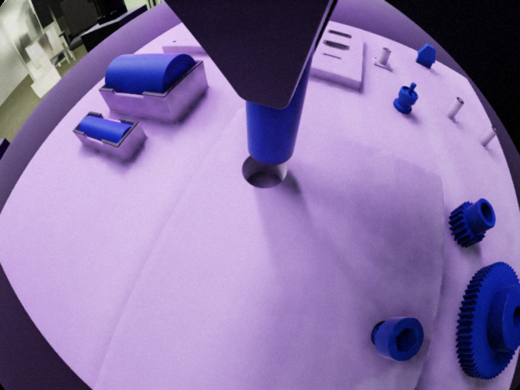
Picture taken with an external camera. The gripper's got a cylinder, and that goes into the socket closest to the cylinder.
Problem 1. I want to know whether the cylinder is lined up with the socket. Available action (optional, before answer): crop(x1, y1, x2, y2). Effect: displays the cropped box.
crop(210, 110, 340, 240)
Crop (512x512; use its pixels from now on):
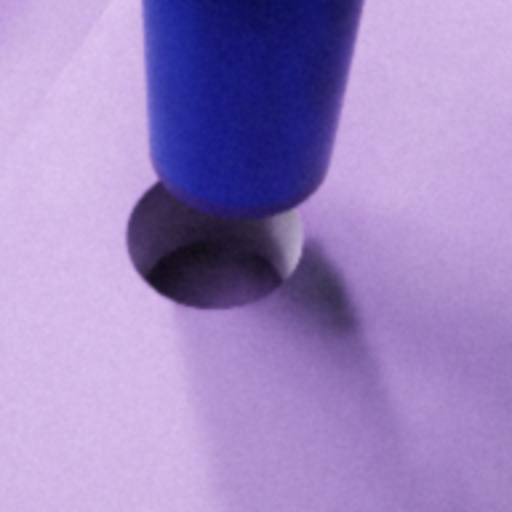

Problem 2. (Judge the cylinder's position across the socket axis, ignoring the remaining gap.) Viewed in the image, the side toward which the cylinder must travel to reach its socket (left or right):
Left

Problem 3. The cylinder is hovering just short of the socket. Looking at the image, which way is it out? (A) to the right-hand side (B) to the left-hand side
A

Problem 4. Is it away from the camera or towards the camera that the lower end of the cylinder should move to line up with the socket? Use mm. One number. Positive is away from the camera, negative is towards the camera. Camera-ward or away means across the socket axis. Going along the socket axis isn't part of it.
-2.0

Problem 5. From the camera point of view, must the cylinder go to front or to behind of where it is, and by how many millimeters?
To front, 2.0 mm

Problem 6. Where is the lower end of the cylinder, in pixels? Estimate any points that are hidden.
(240, 148)

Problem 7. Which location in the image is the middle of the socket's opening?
(214, 232)

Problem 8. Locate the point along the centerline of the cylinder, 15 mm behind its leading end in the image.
(249, 21)

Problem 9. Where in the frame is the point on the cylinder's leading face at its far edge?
(241, 84)

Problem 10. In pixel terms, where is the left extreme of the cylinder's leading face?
(148, 145)

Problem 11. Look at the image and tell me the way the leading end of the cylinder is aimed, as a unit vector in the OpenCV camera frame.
[-0.01, 0.47, 0.88]

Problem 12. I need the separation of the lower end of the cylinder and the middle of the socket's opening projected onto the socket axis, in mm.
10.2 mm

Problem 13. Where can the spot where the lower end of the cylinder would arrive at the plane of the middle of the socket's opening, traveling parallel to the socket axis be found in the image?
(237, 216)

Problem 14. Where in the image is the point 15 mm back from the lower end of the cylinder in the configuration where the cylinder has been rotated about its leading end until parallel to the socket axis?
(245, 20)

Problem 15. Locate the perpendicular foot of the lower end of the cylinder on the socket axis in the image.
(215, 165)
